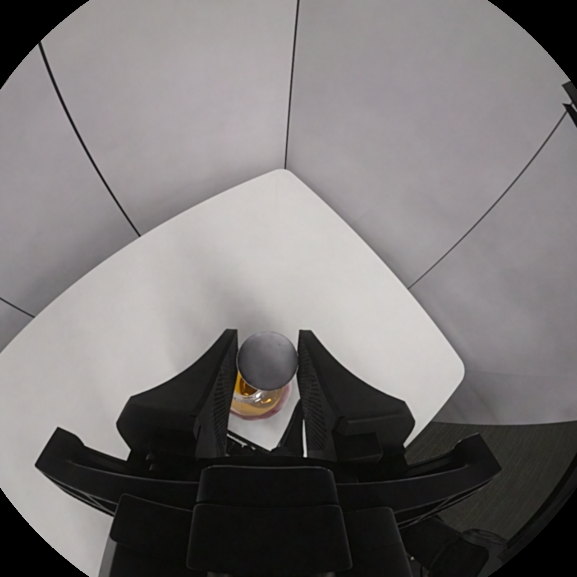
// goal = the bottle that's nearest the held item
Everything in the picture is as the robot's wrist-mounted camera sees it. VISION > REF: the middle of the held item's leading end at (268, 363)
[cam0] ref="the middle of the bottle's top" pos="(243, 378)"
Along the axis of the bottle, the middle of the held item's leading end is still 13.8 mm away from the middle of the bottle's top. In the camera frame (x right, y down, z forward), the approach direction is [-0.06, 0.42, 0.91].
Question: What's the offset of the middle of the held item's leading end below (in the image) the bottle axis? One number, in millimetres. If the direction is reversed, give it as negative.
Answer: -7.9
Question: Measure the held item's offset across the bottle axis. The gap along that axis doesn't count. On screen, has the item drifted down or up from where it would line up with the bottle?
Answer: Up
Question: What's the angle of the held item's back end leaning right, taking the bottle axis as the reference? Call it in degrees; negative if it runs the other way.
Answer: 0
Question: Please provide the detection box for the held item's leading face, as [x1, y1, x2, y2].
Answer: [240, 335, 296, 391]
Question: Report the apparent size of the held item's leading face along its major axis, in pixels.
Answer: 57
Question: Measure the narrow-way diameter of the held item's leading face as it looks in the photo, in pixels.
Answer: 55
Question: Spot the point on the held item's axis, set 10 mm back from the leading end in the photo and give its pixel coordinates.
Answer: (267, 360)
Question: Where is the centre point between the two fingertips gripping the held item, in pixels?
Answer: (268, 344)
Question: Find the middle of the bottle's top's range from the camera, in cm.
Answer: 14.4 cm
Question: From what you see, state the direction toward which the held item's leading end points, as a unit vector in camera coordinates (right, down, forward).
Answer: [-0.05, 0.41, 0.91]
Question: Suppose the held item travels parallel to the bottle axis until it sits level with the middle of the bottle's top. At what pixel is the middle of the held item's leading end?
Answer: (268, 365)
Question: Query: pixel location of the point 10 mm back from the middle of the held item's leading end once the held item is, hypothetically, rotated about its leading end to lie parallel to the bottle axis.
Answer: (267, 360)
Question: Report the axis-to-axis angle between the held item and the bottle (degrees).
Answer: 0
